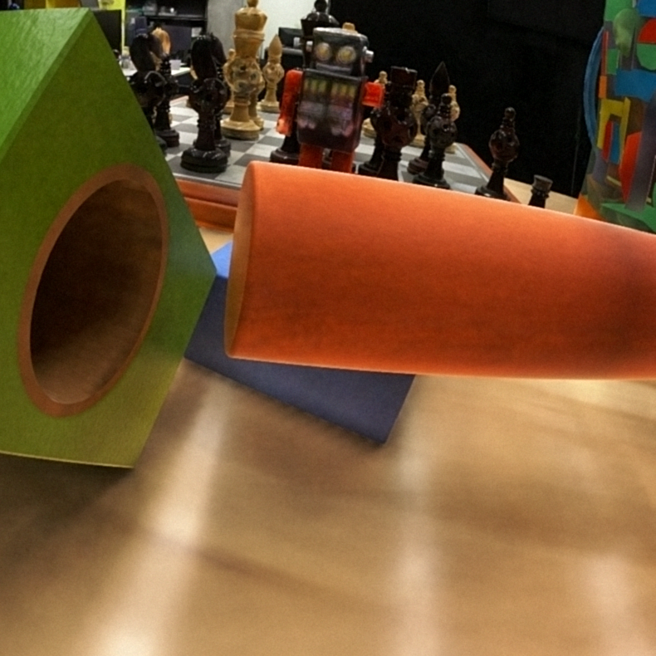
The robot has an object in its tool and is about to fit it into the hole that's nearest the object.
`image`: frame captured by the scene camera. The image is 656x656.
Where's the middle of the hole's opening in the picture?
(107, 295)
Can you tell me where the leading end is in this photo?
(237, 258)
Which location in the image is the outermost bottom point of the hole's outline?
(74, 403)
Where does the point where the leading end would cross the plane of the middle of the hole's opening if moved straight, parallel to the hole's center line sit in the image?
(160, 237)
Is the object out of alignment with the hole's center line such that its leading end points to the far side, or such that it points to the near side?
near side
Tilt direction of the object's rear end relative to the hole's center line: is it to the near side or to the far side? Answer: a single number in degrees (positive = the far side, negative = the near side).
20
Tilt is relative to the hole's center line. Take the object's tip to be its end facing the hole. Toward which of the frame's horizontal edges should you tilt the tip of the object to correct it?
Toward the top edge
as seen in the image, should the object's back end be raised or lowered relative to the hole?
it should be lowered.
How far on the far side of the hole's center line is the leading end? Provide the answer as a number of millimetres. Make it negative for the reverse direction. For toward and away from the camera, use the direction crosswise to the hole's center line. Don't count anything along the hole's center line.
14.6
